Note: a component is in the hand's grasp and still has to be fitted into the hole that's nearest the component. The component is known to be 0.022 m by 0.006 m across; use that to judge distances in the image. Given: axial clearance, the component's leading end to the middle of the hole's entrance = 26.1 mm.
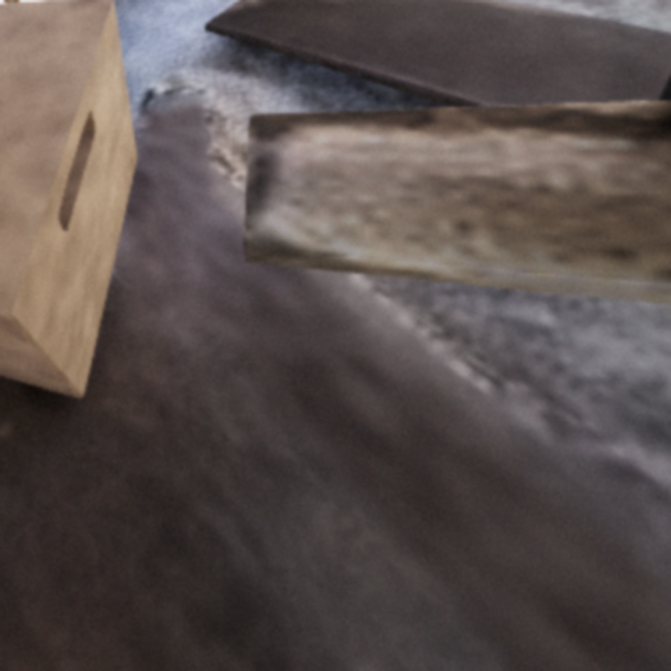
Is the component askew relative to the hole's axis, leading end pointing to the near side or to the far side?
Far side
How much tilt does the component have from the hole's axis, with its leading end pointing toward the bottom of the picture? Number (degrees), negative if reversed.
+4
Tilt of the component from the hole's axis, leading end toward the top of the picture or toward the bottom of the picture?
Down
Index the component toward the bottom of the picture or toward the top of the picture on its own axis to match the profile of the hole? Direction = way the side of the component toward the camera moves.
Up
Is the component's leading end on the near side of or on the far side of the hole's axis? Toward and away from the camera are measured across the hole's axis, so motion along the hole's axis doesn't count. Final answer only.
Near side
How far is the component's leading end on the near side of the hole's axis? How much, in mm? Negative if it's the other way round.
+4.9
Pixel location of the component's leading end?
(246,183)
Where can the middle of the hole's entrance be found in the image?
(78,168)
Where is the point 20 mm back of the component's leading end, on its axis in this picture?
(431,188)
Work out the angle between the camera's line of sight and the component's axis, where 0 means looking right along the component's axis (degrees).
88
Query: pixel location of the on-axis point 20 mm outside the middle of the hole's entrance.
(202,179)
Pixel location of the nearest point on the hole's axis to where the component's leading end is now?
(245,183)
